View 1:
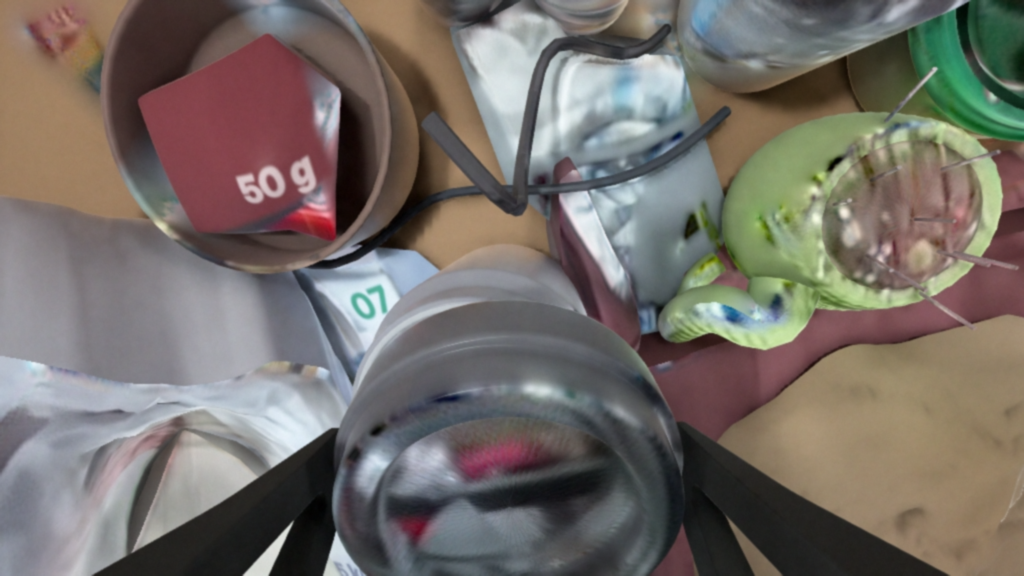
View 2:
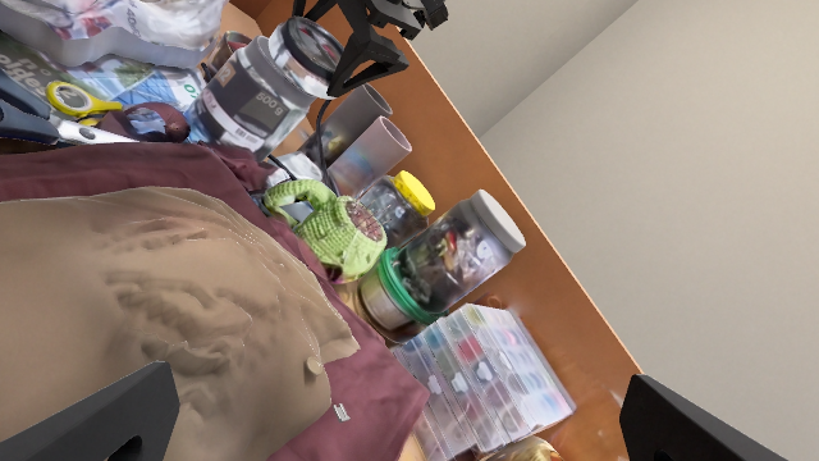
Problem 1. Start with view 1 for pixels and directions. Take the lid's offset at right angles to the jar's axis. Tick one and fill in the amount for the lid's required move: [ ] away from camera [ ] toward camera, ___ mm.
Away from camera, 7.2 mm
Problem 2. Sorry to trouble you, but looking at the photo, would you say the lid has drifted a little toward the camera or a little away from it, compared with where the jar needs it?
toward
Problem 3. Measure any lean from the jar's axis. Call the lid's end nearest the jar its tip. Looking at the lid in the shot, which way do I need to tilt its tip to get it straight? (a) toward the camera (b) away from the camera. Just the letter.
b
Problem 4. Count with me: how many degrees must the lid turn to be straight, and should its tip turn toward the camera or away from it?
11 degrees, away from the camera.
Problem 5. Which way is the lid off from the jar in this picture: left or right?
right
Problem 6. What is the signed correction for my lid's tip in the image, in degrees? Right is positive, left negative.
8°
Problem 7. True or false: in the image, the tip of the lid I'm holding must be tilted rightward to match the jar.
True
